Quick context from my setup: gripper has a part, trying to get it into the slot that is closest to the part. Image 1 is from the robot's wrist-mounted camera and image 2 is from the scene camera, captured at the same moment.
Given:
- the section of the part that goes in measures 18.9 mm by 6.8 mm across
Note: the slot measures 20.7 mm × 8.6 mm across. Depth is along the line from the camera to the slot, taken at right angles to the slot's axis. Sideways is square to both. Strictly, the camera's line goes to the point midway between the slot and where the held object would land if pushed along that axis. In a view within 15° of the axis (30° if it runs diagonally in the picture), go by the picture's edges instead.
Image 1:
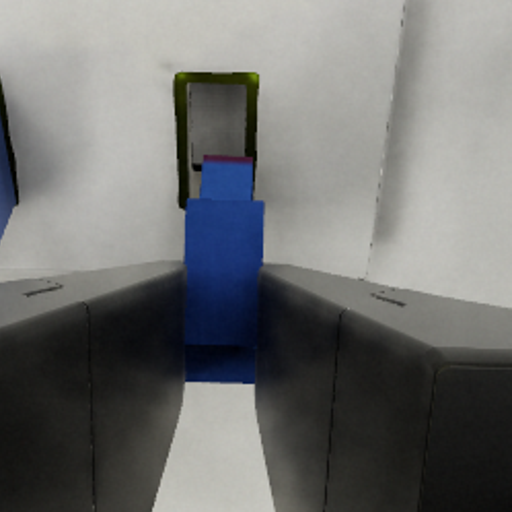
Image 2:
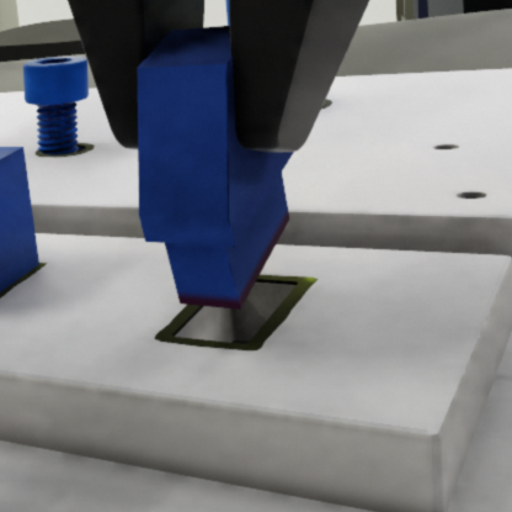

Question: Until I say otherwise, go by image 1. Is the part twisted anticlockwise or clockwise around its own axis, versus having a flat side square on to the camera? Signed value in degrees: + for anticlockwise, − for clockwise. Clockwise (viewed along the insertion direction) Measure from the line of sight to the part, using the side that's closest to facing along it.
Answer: 0
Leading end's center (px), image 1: [226, 199]
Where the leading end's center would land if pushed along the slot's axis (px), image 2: [240, 322]
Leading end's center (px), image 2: [235, 260]
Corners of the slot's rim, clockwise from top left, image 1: [185, 82], [247, 83], [244, 204], [187, 203]
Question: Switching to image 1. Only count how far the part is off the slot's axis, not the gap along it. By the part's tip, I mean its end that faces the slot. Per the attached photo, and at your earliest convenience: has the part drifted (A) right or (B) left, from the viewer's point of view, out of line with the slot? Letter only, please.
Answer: A
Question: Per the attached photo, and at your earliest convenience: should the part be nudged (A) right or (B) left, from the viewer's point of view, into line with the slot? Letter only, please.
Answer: B
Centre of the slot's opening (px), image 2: [237, 308]
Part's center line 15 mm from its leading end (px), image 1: [222, 288]
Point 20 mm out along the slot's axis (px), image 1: [210, 231]
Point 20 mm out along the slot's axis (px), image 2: [223, 143]
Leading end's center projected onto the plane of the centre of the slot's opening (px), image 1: [227, 170]
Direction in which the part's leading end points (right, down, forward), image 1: [0.02, -0.79, 0.61]
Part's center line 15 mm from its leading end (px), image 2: [213, 143]
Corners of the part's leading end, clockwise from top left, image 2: [231, 216], [290, 219], [240, 311], [178, 305]
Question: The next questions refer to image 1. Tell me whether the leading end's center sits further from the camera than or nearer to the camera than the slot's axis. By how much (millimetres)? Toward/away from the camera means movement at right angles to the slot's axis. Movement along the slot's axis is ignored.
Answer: Further, 4 mm
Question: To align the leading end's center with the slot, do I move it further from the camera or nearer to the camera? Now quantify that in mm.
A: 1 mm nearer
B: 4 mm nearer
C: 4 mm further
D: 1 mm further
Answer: B
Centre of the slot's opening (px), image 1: [216, 146]
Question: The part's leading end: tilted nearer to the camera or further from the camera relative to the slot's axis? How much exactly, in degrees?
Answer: Nearer, 15°
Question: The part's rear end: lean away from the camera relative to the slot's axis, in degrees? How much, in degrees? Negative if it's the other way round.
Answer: 15
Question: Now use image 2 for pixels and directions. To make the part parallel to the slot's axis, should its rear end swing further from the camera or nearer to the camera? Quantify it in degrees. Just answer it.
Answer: Further, 14°
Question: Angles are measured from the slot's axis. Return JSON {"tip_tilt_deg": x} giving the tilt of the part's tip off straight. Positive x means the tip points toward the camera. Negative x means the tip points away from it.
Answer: {"tip_tilt_deg": -14}
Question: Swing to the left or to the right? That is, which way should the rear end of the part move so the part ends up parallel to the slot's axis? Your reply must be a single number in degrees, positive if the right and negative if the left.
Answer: 5
